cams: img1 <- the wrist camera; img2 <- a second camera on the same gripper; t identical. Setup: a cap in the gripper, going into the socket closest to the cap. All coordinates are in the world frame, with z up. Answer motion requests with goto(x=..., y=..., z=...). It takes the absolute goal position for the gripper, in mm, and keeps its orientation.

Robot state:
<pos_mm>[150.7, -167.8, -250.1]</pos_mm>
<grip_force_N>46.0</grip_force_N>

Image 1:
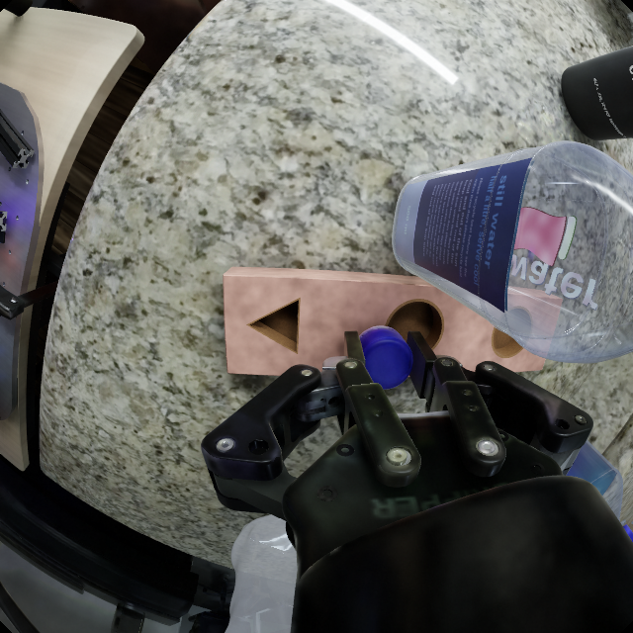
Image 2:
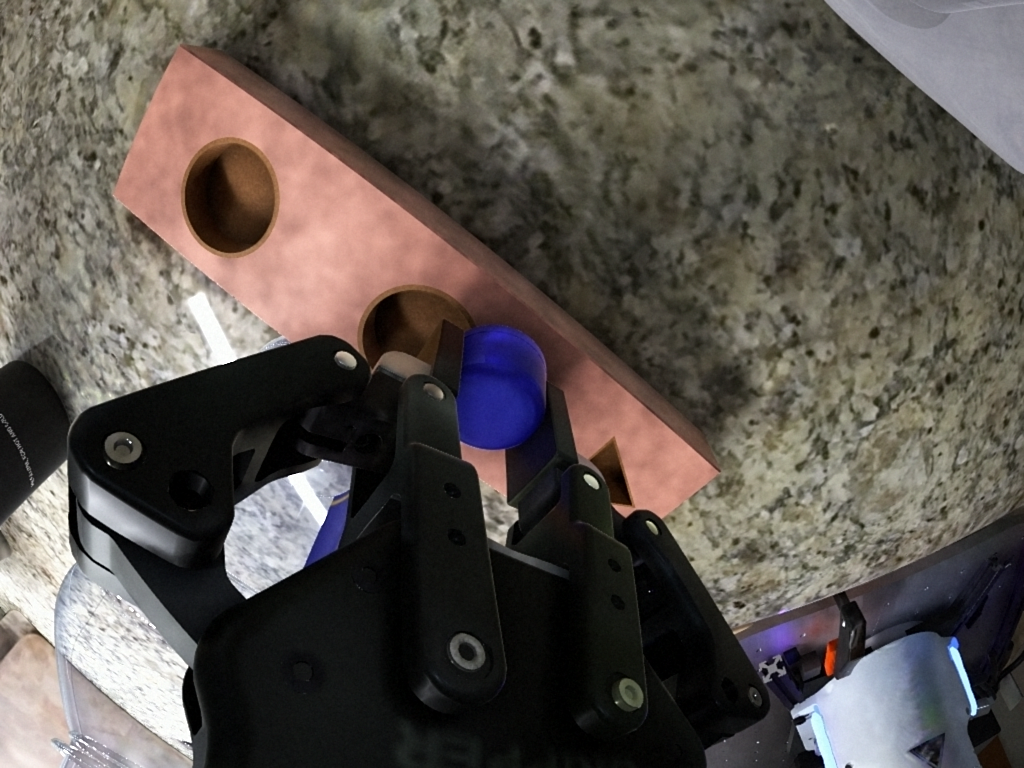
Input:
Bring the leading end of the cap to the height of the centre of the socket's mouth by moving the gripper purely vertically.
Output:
goto(x=150.7, y=-167.8, z=-254.7)

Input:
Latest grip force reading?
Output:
46.0 N
